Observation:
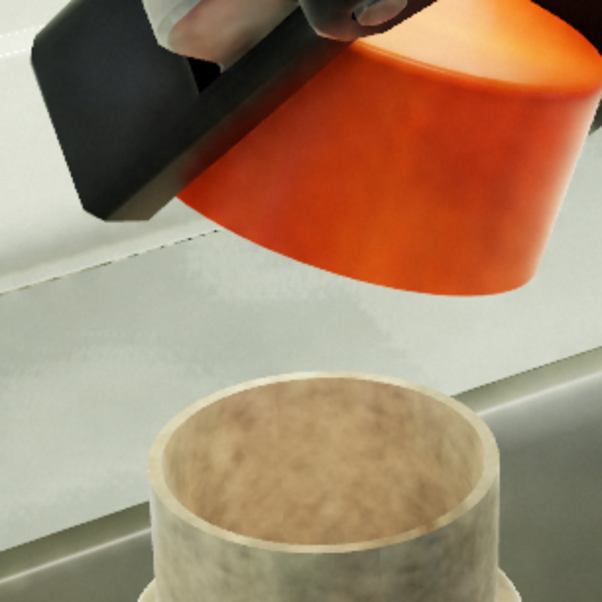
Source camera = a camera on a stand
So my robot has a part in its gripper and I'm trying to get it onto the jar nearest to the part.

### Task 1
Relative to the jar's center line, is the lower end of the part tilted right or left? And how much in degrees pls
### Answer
Left, 19°

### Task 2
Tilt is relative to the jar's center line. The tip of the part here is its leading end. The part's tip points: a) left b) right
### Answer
a

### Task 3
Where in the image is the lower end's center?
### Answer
x=338, y=202

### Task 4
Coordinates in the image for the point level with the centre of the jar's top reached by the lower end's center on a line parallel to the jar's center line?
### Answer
x=344, y=457

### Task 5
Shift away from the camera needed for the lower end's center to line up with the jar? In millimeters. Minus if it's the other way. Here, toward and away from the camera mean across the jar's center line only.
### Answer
+1

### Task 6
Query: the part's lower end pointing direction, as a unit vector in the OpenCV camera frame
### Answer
[-0.31, 0.85, 0.42]

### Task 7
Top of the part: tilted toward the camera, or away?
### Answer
Away

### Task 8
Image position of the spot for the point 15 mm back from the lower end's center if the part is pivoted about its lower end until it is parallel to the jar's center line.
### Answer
x=335, y=68

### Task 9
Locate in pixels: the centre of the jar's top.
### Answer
x=323, y=455

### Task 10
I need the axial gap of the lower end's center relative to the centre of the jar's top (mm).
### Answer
31 mm
